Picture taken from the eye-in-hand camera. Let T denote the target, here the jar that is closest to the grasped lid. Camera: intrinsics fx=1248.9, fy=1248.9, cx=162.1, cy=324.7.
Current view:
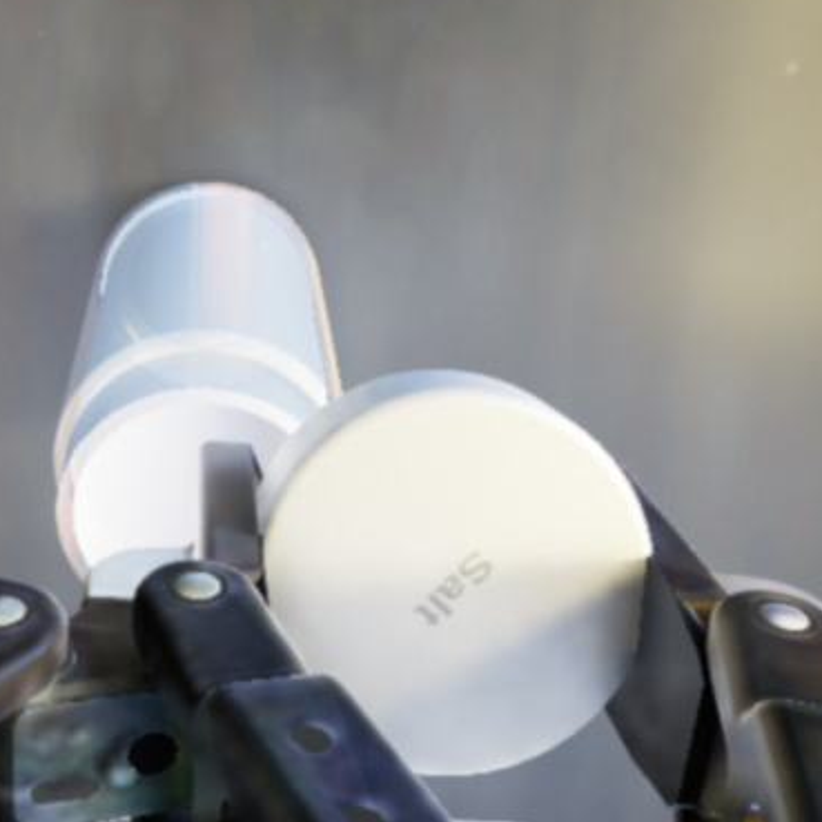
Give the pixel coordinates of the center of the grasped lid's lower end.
(429, 551)

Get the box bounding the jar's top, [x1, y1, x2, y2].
[57, 341, 349, 595]

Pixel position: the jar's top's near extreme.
(181, 342)

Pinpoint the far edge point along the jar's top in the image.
(220, 595)

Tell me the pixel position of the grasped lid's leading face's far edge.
(451, 725)

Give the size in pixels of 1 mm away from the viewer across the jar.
6.1

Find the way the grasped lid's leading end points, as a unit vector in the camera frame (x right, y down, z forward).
[0.01, -0.14, 0.99]

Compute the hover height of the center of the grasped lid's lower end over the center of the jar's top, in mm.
28.0 mm

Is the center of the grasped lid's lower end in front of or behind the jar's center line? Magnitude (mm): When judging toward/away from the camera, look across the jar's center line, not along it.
In front, 2.6 mm

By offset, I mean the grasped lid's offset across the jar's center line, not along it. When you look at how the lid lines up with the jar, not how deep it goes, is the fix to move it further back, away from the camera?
Yes

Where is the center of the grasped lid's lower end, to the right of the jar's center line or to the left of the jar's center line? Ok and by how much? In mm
Right, 28.2 mm

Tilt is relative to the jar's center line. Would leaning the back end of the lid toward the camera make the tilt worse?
Yes

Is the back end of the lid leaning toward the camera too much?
Yes
